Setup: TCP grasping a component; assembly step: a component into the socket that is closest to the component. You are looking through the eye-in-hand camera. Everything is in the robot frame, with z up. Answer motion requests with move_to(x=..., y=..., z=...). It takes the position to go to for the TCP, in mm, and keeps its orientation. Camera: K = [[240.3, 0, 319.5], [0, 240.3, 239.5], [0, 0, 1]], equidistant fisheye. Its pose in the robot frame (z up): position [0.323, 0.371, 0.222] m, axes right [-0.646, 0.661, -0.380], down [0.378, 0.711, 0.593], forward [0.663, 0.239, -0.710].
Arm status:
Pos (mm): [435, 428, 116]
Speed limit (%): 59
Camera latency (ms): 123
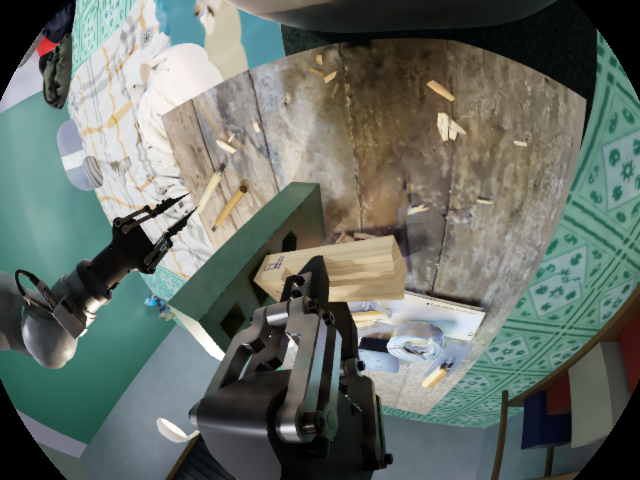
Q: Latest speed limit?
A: 59%
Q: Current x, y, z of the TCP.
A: [435, 428, 116]
